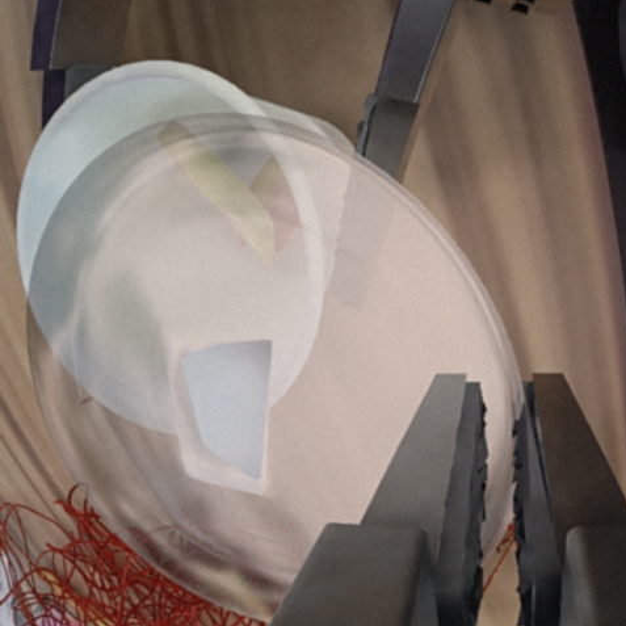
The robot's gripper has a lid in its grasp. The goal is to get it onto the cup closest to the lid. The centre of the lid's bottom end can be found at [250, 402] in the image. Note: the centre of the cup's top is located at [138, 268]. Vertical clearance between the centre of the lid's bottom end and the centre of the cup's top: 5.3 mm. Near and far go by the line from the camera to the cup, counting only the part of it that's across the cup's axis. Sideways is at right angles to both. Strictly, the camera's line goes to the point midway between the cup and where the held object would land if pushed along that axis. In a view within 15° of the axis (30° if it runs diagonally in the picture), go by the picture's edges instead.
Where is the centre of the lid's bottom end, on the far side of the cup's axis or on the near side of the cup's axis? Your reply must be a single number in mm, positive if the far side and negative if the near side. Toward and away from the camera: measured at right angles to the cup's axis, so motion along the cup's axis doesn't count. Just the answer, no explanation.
-4.9
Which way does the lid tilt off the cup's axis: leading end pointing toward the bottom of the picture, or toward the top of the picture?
Down
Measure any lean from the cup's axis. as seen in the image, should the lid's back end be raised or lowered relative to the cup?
it should be lowered.
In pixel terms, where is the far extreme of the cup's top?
[60, 367]
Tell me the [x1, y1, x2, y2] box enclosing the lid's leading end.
[72, 134, 506, 582]
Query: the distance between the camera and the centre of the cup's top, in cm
9.4 cm
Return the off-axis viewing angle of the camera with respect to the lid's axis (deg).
39°
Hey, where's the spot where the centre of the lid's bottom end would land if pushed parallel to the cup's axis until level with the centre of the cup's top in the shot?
[260, 386]
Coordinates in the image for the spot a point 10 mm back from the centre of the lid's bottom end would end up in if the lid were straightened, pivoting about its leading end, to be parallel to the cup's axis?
[228, 436]
